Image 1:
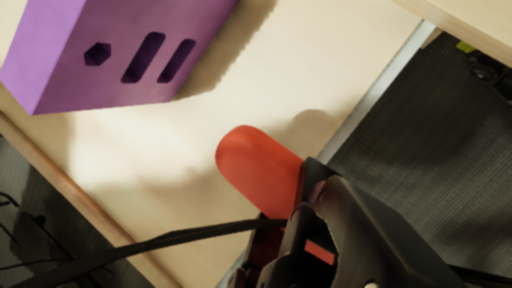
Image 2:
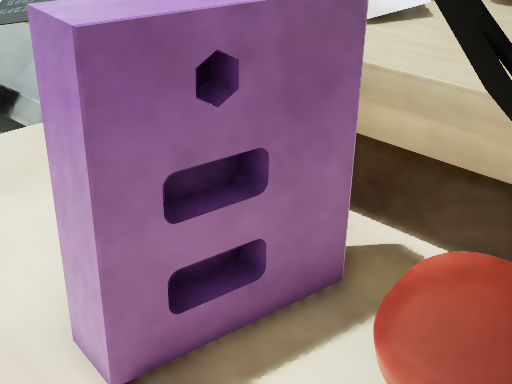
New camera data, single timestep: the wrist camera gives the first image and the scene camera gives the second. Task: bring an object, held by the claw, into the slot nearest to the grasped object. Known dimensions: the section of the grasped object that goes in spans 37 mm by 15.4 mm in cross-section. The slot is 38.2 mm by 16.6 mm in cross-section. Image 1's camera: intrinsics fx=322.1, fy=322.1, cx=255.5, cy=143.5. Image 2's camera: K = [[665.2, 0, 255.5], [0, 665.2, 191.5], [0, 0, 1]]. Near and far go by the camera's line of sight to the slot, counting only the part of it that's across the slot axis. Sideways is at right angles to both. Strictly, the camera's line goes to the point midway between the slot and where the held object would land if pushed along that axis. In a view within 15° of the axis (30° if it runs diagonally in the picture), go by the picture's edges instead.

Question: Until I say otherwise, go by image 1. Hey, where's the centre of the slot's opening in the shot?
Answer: (143, 58)
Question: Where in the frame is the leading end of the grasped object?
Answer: (223, 140)
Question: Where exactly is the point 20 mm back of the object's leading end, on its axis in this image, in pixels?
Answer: (250, 162)
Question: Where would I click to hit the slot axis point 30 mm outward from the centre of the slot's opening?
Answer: (176, 93)
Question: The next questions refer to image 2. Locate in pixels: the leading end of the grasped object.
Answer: (396, 296)
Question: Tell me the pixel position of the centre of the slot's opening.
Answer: (218, 184)
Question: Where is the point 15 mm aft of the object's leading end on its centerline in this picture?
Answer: (455, 330)
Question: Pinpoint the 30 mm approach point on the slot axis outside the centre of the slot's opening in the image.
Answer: (283, 225)
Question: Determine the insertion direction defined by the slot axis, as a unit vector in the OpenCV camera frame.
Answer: [-0.61, -0.37, 0.70]
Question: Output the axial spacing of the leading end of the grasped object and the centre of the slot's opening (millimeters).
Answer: 69.5 mm
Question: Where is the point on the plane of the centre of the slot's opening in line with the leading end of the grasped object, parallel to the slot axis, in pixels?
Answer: (219, 184)
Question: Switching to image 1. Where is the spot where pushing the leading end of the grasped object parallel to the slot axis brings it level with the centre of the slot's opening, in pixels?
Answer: (143, 58)
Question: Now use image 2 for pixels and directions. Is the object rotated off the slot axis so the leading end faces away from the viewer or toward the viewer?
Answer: Toward
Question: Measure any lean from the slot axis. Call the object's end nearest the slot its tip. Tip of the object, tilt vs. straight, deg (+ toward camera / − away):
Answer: 7°
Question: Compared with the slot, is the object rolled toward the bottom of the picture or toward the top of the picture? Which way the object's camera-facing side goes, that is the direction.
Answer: Down
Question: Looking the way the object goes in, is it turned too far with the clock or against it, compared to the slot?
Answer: Against it
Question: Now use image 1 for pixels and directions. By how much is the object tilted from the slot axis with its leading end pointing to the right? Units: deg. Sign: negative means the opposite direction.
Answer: -7
